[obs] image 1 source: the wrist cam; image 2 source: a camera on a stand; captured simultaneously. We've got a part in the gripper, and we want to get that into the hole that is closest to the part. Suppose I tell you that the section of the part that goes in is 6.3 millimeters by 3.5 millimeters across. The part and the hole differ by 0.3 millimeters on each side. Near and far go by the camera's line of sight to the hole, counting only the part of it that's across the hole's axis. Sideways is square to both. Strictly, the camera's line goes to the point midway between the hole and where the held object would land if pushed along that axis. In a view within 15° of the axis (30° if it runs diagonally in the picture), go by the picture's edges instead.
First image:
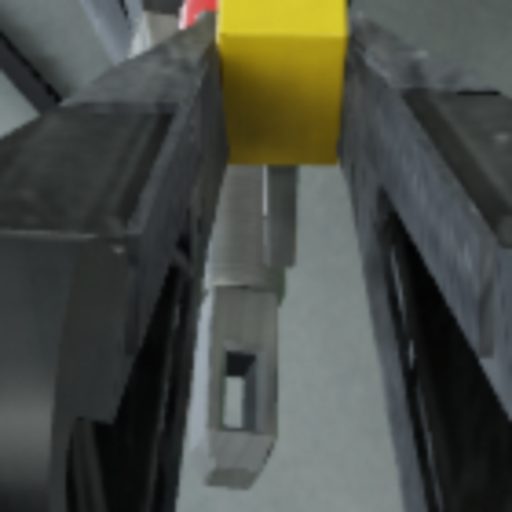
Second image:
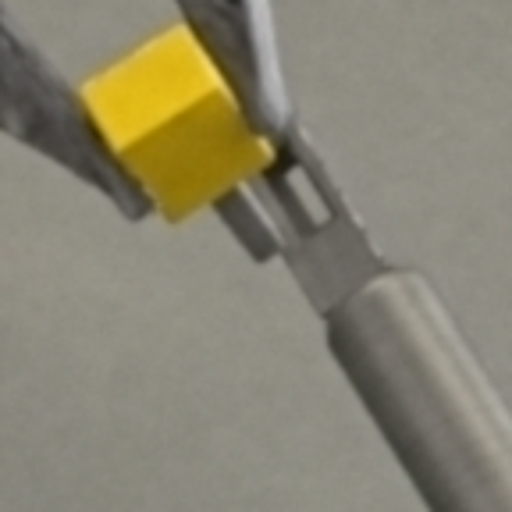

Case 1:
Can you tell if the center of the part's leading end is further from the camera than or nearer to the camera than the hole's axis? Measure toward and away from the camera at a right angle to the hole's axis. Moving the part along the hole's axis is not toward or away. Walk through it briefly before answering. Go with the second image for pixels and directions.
The second image: leading end at (264, 242), hole at (289, 189)
The first image: leading end at (280, 255), hole at (243, 386)
Let g be the gap along the axis, d the offset away from the second image's camera, and s the offset downward in the second image
s ≈ 5.8 mm
In the second image it looks 0.7 mm out along the axis: 0.46 g + 0.89 d - 0.01 s = 0.7
In the first image it looks 14.9 mm out along the axis: 0.46 g - 0.37 d + 0.81 s = 14.9
Solving: g = 16.1 mm, d = -7.5 mm
=> nearer

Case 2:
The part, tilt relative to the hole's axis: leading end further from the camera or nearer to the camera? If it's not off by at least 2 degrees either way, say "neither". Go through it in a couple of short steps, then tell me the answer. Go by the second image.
Leading end at (264, 242)
30 mm back along its center line: (193, 148)
If it were straight, that would be at (127, 199)
The difference has a component of 41.5 px nearer to the camera
At about 9.24 px/mm, that's 41.5 / 9.24 = 4.5 mm
Its tail end leans asin(4.5 / 30) = 9° that way, so its leading end points further from the camera
=> further

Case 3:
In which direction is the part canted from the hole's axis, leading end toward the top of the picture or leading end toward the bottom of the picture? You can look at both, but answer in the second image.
down

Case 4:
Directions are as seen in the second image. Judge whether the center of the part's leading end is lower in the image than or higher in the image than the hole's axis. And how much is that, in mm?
lower, 5.8 mm
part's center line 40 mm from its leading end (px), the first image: (282, 52)
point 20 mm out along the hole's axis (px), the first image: (287, 313)
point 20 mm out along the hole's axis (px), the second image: (201, 160)
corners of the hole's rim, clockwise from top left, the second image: (247, 163), (282, 136), (331, 215), (296, 242)
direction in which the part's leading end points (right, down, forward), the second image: [0.20, 0.31, 0.93]
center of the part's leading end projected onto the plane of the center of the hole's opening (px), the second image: (334, 264)
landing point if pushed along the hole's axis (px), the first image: (246, 315)

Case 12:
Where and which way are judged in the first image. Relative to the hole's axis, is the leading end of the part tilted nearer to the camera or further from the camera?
further

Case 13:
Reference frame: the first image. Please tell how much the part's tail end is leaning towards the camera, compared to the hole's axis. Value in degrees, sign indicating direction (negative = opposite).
8
